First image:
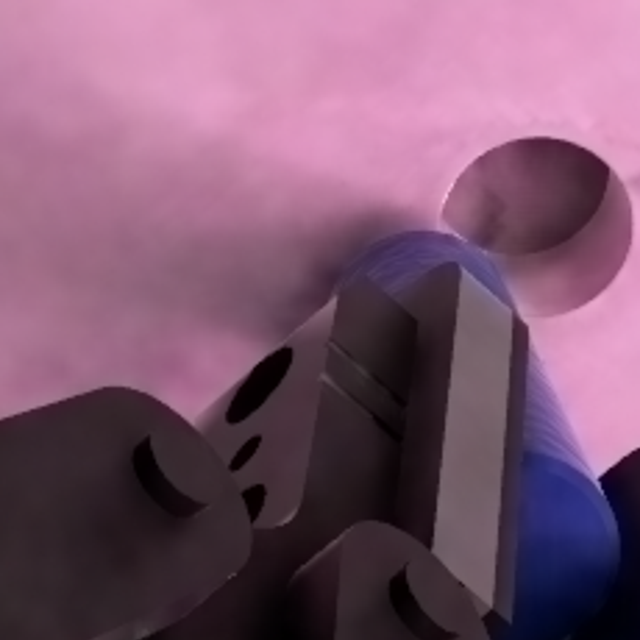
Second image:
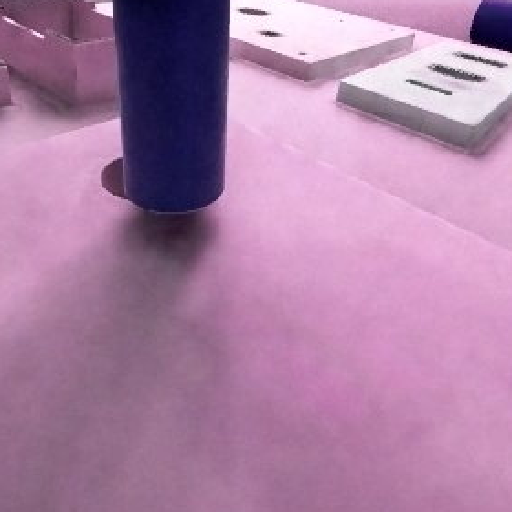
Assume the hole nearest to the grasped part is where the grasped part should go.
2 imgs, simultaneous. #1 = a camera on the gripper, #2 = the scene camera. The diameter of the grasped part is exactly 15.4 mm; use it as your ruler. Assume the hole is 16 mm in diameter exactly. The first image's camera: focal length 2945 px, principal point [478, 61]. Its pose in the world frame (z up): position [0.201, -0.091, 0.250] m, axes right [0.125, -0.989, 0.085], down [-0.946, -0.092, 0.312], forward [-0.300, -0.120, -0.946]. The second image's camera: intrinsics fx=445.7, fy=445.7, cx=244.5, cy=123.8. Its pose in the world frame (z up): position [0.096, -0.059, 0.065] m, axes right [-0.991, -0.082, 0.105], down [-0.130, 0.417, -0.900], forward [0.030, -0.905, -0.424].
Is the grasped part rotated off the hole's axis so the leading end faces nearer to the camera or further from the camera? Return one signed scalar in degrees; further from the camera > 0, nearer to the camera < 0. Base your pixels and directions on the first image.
+2
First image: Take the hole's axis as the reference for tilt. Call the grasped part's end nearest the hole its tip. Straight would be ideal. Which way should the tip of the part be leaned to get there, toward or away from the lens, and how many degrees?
Toward the lens, 2°
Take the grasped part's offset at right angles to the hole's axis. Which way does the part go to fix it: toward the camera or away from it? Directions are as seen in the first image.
Toward the camera, 4 mm.
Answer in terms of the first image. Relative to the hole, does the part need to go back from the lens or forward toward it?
Forward toward the lens, 4 mm.
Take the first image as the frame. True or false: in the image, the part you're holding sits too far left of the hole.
True
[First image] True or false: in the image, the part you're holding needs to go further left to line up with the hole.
False
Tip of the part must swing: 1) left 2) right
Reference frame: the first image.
2
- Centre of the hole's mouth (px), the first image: [535, 229]
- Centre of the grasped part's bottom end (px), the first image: [418, 315]
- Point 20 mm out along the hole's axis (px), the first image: [562, 324]
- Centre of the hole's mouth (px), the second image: [148, 174]
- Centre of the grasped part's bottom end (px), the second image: [175, 189]
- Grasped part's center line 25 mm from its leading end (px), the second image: [173, 28]
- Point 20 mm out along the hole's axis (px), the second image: [149, 68]
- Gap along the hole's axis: 4 mm
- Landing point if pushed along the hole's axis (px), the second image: [174, 210]
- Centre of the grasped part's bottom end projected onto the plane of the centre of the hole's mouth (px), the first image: [414, 296]
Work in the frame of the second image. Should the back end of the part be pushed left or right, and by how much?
Right, 3°
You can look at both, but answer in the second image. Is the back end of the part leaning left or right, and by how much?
Left, 3°
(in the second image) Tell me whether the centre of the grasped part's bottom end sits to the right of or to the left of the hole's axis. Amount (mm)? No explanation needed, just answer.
Right, 5 mm
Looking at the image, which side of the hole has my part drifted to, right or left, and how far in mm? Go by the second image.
Right, 5 mm
